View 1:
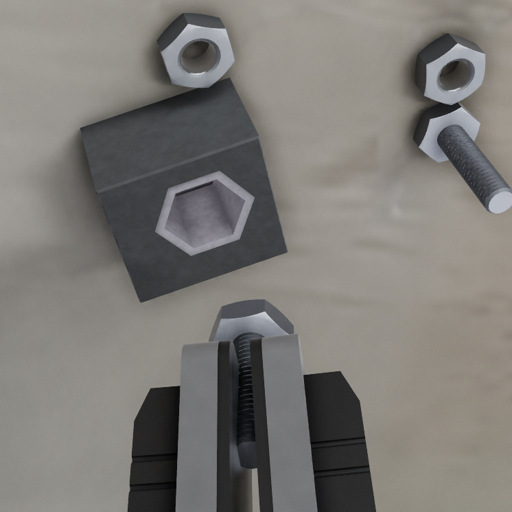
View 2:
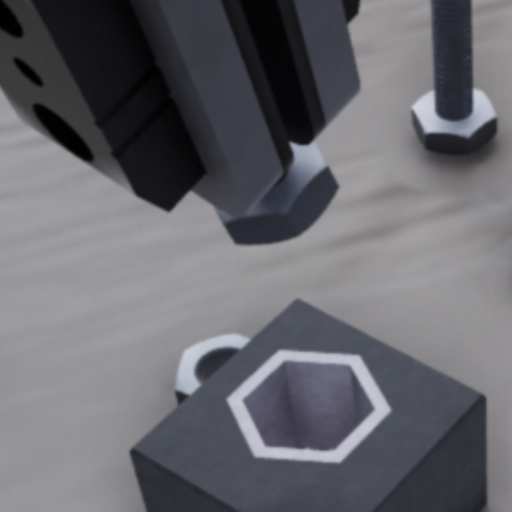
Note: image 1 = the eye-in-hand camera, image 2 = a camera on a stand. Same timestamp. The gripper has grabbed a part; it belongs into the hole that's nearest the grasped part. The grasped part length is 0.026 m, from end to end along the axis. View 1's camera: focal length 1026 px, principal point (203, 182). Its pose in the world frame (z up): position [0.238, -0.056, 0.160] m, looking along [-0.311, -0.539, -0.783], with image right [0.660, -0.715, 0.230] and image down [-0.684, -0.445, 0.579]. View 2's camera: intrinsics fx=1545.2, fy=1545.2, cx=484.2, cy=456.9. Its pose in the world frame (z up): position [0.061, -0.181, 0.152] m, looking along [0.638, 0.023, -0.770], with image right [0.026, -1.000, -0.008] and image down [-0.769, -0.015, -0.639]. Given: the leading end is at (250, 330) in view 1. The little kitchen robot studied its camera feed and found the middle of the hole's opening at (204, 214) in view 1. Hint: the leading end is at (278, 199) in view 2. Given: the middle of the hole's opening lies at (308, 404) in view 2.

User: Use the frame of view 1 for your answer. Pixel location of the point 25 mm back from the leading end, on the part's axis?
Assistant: (251, 447)
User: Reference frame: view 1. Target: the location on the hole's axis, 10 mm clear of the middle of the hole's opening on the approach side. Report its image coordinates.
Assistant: (218, 249)
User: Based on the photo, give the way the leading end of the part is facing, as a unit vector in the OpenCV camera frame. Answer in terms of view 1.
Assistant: [0.04, -0.50, 0.86]
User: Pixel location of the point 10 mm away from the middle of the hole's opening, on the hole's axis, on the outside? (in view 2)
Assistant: (299, 343)
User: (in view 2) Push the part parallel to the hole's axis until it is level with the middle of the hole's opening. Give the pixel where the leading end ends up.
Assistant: (308, 402)
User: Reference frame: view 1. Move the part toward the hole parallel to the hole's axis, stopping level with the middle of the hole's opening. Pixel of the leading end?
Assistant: (205, 212)
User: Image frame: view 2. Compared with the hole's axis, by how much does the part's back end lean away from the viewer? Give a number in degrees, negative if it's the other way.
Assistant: -3
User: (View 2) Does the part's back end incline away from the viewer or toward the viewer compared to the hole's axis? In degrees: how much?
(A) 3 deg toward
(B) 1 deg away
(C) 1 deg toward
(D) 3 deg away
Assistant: A
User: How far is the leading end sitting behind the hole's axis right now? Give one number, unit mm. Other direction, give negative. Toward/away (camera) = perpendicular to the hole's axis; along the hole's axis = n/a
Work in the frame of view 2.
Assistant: 0.4
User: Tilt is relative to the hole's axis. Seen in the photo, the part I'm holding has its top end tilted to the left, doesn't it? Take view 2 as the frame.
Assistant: Yes
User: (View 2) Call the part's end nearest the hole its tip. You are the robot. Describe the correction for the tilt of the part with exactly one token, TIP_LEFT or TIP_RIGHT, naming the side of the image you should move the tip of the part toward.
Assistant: TIP_LEFT
